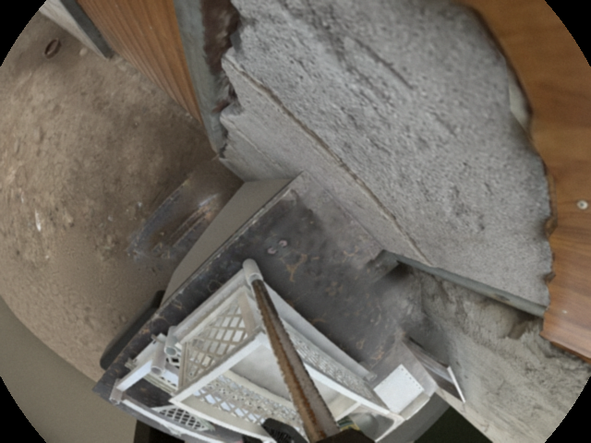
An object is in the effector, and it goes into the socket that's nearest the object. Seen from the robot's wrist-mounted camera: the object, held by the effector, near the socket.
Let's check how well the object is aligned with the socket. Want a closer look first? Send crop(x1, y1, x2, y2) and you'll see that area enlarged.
crop(210, 240, 310, 340)
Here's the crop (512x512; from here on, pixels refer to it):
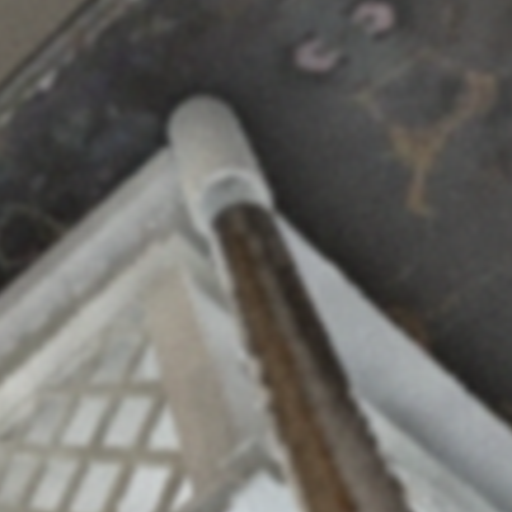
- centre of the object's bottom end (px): (243, 233)
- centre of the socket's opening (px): (231, 206)
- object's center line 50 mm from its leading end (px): (283, 338)
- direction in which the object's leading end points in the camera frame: [-0.30, -0.13, 0.95]
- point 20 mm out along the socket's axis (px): (245, 242)
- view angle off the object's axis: 24°
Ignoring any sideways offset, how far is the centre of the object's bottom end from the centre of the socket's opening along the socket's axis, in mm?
Unclear from this far: roughly 8 to 38 mm. A closer look would settle it.
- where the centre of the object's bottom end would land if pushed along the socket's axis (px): (224, 183)
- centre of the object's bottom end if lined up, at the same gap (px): (251, 257)
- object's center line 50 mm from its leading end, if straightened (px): (290, 350)
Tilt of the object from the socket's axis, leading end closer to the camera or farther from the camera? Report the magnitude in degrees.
farther, 3°
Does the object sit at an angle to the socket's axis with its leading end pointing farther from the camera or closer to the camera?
farther
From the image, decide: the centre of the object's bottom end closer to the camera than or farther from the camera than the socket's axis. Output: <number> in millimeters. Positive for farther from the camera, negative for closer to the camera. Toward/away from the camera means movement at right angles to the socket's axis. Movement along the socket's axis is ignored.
-6
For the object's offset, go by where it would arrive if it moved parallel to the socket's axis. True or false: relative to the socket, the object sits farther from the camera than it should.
False
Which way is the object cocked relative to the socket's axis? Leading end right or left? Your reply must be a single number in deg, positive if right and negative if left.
0
